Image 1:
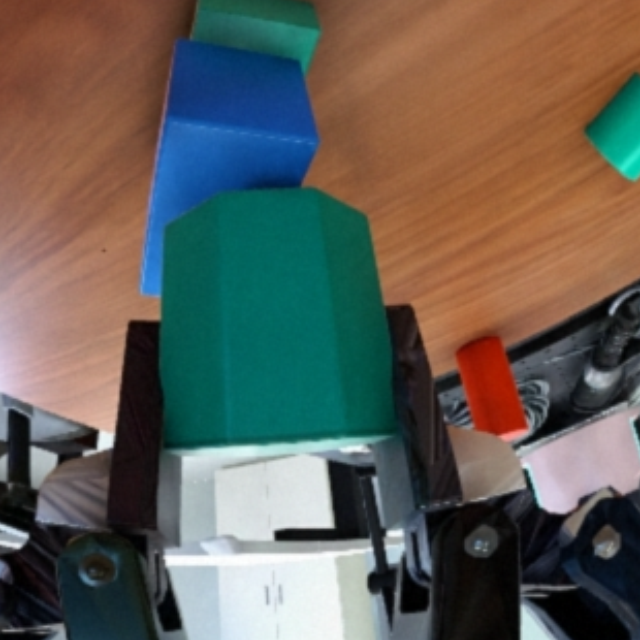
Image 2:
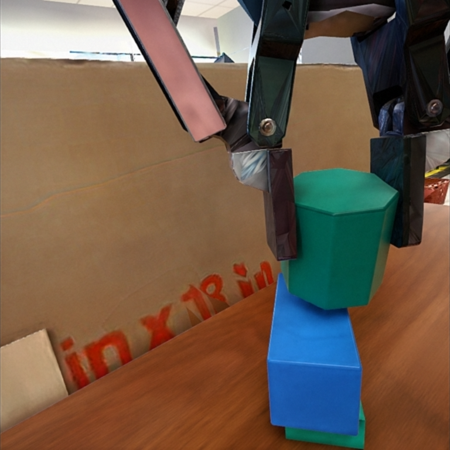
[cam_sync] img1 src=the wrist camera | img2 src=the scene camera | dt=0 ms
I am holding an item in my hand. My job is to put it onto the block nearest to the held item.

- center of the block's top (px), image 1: [214, 233]
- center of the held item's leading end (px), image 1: [265, 238]
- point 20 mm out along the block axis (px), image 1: [214, 313]
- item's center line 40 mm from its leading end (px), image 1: [281, 449]
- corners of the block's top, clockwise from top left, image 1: [163, 116], [323, 141], [248, 307], [138, 295]
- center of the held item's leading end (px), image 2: [328, 275]
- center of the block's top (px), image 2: [309, 308]
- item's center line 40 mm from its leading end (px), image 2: [337, 187]
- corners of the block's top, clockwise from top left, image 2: [277, 271], [339, 272], [363, 368], [266, 360]
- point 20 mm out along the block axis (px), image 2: [309, 263]
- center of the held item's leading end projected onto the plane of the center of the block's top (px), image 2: [328, 293]
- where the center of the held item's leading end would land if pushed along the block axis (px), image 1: [262, 205]

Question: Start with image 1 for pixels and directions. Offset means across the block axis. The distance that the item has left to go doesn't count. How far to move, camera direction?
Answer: 8.6 mm away from the camera.

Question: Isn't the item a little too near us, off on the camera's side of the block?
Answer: Yes

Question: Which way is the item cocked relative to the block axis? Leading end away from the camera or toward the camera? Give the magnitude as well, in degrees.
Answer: toward, 11°

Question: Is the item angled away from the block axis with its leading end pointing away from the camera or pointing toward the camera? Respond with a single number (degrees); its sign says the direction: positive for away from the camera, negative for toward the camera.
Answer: -11

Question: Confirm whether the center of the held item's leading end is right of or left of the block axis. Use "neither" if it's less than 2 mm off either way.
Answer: right
